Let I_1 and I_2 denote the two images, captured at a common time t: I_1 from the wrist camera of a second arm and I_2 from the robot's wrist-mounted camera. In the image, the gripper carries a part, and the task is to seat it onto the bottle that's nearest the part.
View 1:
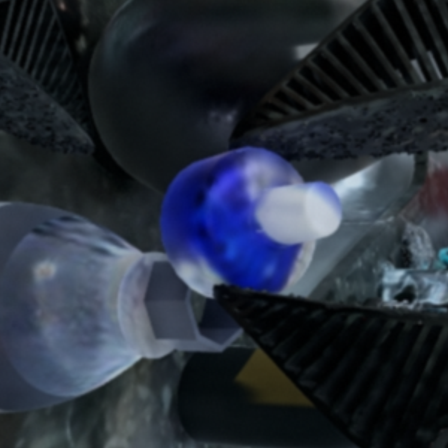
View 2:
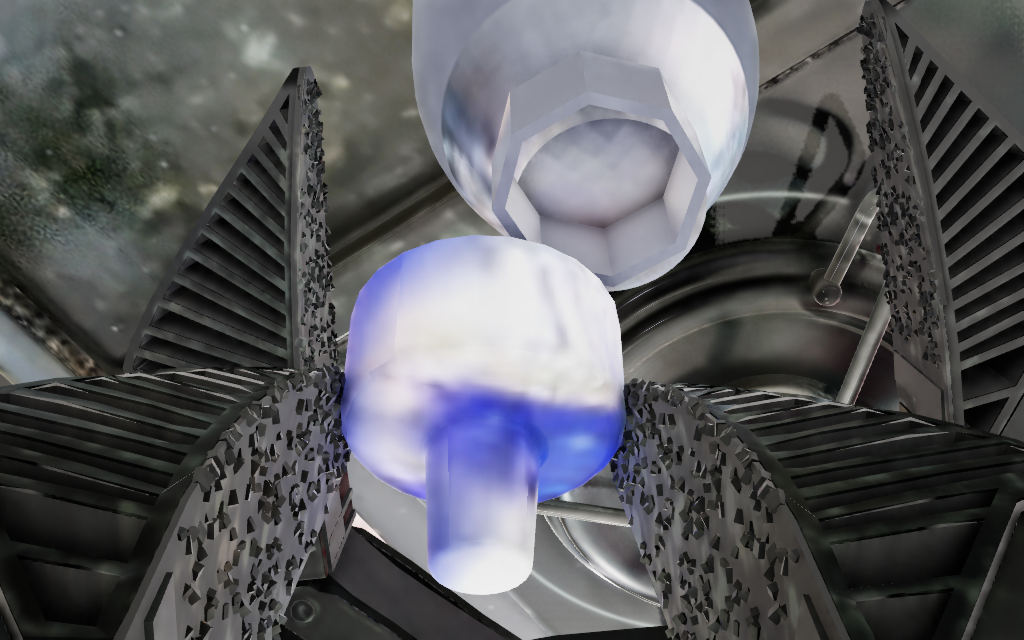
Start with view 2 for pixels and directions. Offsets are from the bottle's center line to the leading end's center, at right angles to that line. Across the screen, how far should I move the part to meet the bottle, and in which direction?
14.1 mm to the right
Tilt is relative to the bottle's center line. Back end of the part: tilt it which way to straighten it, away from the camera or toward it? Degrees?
Toward the camera, 16°
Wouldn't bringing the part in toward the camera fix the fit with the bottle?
Yes
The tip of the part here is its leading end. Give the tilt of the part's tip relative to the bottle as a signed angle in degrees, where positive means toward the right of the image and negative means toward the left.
+2°
